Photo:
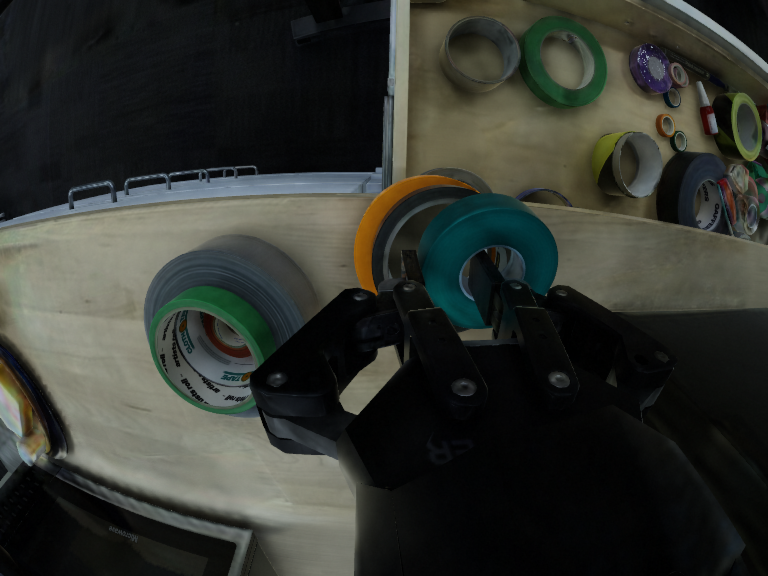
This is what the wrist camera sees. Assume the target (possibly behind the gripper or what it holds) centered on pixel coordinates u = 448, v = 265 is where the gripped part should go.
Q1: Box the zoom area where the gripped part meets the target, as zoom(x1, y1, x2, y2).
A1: zoom(310, 110, 590, 390)
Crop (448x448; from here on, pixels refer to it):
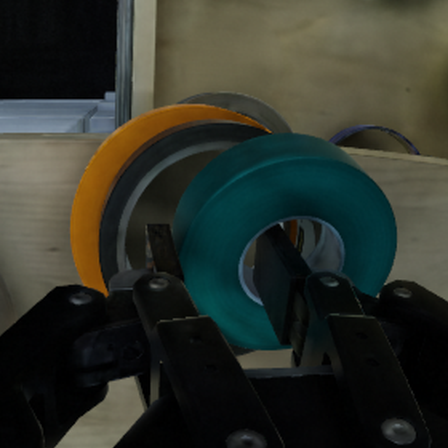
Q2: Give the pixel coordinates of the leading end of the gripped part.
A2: (276, 232)
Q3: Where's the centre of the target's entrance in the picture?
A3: (222, 248)
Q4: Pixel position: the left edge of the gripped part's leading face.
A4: (171, 232)
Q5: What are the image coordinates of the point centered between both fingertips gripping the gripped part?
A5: (214, 251)
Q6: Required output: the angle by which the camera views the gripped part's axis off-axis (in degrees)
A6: 35
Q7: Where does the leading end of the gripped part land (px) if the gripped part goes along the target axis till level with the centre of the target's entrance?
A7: (261, 217)
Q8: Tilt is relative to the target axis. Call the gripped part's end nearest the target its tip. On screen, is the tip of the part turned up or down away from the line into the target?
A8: up
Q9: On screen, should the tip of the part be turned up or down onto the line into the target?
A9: down
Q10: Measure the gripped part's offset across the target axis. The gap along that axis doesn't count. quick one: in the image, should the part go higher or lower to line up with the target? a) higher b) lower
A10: b
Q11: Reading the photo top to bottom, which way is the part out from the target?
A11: Toward the top
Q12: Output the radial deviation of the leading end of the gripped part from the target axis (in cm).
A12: 1.91
